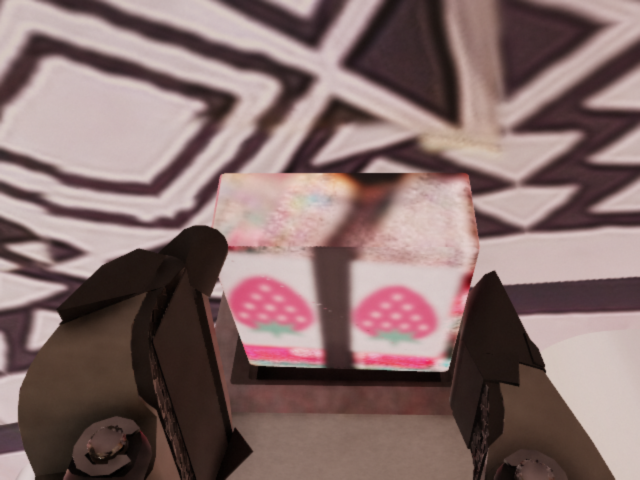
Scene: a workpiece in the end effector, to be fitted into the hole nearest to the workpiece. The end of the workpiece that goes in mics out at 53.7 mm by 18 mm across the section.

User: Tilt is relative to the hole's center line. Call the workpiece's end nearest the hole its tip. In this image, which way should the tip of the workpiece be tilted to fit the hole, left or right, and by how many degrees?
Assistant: Right, 2.4 degrees
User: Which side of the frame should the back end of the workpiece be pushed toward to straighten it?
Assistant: Left
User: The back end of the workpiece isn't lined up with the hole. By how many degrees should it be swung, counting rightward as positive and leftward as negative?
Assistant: -2.4°
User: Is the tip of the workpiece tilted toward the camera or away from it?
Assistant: away
